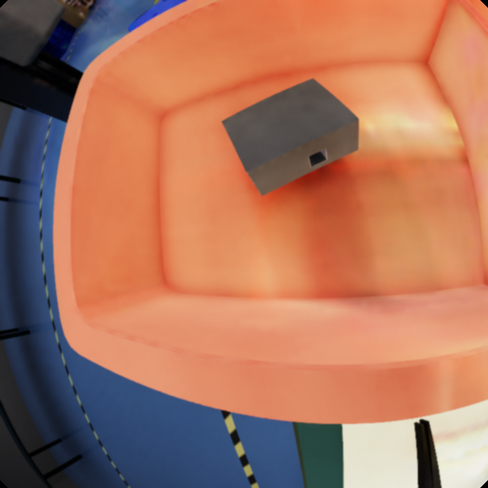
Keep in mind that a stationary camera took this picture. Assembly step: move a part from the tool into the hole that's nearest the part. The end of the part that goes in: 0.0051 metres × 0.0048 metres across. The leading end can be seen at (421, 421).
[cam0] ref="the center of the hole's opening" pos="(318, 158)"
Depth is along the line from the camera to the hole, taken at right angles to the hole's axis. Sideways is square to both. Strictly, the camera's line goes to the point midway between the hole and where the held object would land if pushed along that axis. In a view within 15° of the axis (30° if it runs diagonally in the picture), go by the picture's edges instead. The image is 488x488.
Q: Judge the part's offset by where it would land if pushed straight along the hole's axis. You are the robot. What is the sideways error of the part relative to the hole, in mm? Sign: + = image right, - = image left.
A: -5.4 mm
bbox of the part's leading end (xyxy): [413, 418, 429, 425]
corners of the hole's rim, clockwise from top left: (308, 156), (325, 148), (326, 159), (311, 166)
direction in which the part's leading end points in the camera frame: [-0.20, -0.83, 0.52]
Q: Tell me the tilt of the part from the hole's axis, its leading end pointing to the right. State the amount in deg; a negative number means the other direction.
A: 2
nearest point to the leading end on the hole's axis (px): (437, 412)
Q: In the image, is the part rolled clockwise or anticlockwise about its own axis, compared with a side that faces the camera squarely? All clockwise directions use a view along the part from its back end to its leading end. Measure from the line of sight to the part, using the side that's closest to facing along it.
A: clockwise
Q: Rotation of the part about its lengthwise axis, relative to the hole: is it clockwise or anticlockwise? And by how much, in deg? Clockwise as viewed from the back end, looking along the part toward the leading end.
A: Can't tell exactly from this view: somewhere between 17° clockwise and 11° anticlockwise. I'd look again from closer, or from another side.
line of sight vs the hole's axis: 55°
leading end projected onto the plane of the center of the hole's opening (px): (304, 164)
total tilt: 9°
